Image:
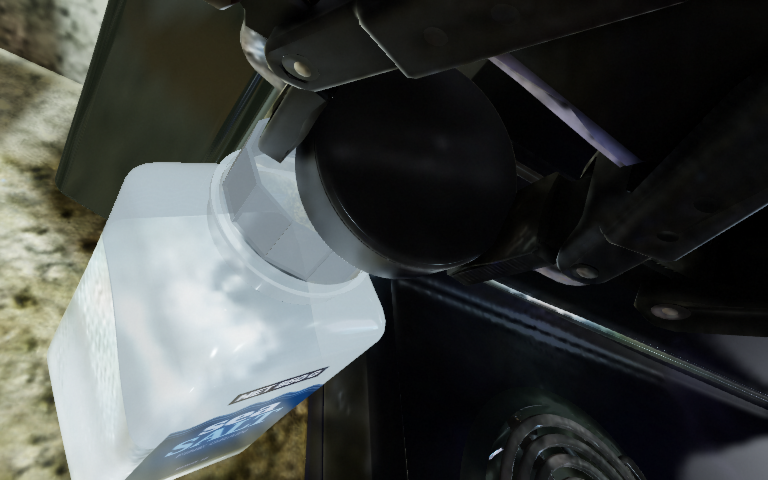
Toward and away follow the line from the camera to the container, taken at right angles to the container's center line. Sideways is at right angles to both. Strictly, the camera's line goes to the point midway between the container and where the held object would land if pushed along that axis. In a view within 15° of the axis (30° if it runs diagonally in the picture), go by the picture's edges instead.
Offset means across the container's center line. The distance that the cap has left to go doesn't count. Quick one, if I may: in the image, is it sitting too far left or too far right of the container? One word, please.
right
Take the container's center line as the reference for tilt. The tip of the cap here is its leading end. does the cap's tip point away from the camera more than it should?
yes
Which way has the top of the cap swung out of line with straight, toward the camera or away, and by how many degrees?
Toward the camera, 27°
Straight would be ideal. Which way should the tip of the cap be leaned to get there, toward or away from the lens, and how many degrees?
Toward the lens, 27°
